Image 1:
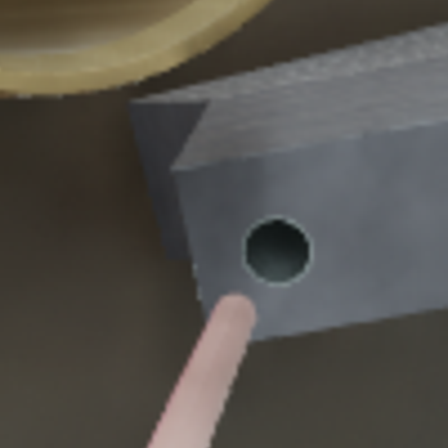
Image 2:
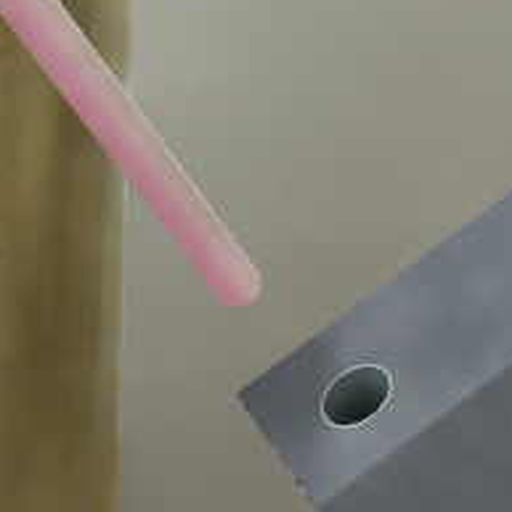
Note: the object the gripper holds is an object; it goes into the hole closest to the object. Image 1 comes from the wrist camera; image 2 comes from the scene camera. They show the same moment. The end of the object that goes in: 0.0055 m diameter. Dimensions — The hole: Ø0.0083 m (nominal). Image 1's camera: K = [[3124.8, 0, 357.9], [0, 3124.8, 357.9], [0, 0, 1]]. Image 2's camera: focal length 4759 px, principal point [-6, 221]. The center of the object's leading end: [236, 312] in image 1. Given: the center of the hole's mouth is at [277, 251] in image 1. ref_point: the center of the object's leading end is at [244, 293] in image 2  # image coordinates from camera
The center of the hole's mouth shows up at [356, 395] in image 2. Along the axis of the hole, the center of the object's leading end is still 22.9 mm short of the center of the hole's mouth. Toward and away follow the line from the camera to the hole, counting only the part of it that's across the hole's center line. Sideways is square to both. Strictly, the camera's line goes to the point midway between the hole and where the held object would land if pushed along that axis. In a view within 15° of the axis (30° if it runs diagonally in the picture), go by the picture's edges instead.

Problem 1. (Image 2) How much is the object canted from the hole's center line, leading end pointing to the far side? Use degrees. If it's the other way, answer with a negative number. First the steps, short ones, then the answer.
Leading end at [244, 293]
30 mm back along its center line: [113, 119]
If it were straight, that would be at [114, 122]
The difference has a component of 2.6 px to the far side
At about 5.66 px/mm, that's 2.6 / 5.66 = 0.5 mm
Its tail end leans asin(0.5 / 30) = 1° that way, so its leading end points to the near side
Answer: -1
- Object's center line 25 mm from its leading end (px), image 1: [212, 367]
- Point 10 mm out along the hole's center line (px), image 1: [269, 271]
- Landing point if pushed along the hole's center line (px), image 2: [338, 417]
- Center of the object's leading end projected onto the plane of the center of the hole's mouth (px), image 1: [255, 264]
